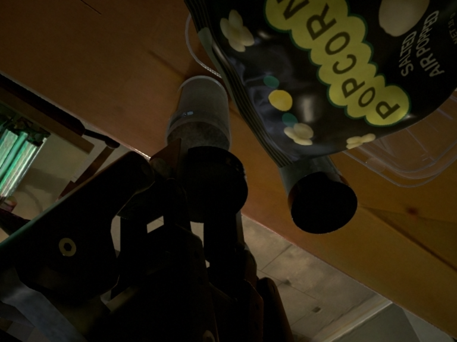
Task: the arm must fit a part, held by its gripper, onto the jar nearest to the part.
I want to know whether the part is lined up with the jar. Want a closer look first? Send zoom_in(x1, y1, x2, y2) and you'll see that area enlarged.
zoom_in(120, 90, 270, 240)
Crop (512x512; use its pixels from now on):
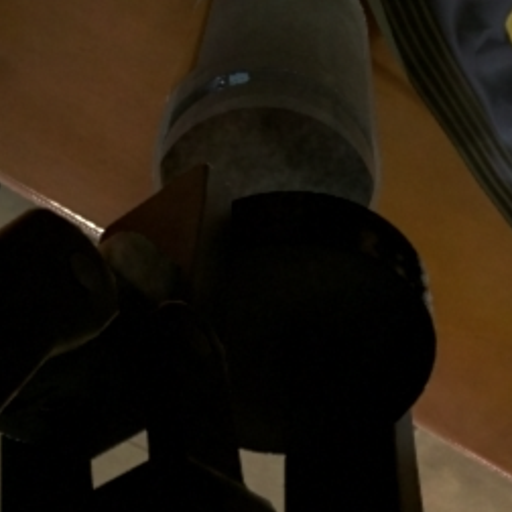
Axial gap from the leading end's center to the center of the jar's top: 27.5 mm

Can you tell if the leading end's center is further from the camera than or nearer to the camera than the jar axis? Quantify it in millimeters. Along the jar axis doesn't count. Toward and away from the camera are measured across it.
6.1 mm further
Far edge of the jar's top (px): [262, 277]
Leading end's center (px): [292, 303]
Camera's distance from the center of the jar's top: 20.0 cm
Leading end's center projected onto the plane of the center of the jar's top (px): [295, 221]
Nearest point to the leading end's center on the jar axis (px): [260, 269]
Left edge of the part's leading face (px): [151, 298]
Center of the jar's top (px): [266, 189]
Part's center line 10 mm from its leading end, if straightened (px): [290, 339]

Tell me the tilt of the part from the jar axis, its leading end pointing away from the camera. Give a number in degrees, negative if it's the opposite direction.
-7
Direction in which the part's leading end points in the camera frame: [-0.05, -0.62, 0.78]
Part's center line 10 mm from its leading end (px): [292, 345]
